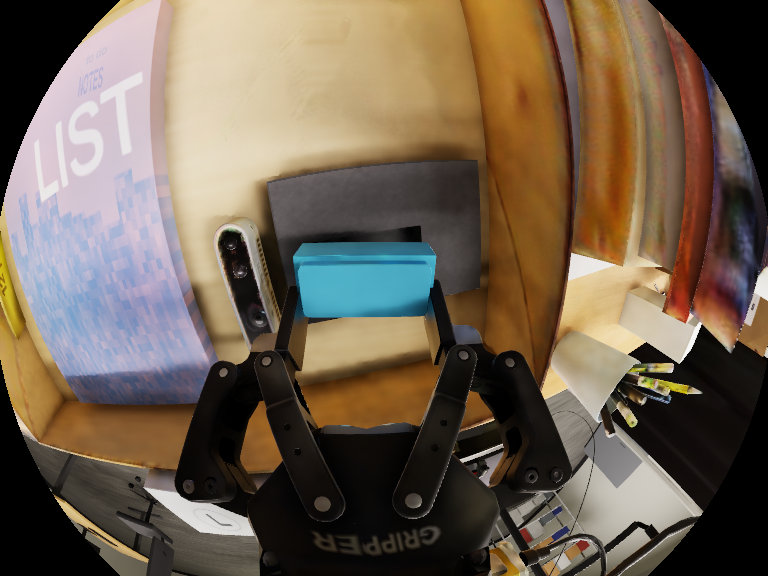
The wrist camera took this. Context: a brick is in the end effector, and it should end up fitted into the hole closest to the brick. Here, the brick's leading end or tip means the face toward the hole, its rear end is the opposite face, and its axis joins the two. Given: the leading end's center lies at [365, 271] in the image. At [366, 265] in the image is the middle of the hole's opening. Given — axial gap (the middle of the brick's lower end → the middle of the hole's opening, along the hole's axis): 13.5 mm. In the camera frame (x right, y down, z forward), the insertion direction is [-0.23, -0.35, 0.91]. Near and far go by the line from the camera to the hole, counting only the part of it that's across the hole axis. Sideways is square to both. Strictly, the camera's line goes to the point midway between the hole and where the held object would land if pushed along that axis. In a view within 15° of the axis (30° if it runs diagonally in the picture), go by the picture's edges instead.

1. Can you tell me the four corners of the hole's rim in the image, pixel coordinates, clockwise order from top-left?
[300, 244], [420, 225], [424, 283], [313, 305]
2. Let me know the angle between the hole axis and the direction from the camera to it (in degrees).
19 degrees
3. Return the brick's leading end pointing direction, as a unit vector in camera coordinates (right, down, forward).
[-0.05, -0.45, 0.89]
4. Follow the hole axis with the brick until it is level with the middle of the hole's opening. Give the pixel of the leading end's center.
[361, 264]
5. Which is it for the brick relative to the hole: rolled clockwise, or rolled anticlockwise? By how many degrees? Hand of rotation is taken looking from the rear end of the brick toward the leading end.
Clockwise, 7 degrees
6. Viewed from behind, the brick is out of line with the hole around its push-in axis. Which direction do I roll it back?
Counterclockwise
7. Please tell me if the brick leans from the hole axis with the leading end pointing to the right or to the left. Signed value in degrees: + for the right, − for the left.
12
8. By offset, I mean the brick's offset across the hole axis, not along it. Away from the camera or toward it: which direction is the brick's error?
Toward the camera.
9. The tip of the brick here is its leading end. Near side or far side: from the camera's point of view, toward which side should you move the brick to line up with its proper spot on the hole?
Far side
